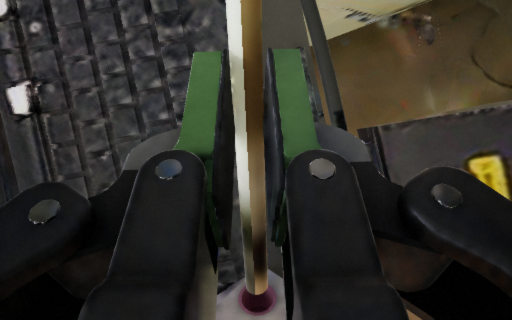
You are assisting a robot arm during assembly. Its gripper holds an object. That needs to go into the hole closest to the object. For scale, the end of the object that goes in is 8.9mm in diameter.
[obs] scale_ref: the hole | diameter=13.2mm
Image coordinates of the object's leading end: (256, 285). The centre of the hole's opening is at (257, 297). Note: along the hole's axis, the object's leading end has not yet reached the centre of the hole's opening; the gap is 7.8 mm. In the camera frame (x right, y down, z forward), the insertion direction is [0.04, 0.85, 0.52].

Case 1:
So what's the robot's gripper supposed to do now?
It's lined up and straight, so slide it straight in.
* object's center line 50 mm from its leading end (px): (251, 181)
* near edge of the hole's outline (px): (258, 312)
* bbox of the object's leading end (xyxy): [245, 276, 268, 294]
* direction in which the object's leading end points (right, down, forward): [0.03, 0.87, 0.50]
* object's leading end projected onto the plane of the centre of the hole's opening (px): (257, 297)
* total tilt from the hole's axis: 2 deg
